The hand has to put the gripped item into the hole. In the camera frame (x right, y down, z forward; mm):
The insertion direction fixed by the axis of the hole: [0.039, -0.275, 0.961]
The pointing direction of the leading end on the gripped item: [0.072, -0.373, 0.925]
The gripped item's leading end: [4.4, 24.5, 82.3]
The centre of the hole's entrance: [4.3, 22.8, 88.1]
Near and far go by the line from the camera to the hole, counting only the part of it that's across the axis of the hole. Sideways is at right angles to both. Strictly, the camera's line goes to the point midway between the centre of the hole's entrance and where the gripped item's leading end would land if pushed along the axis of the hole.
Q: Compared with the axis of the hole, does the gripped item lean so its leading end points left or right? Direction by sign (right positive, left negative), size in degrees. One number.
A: 2
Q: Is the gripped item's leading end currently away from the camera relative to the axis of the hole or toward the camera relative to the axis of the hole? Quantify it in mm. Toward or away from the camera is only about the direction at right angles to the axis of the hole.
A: 0.1 mm away
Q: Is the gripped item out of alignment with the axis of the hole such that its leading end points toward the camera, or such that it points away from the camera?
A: Toward
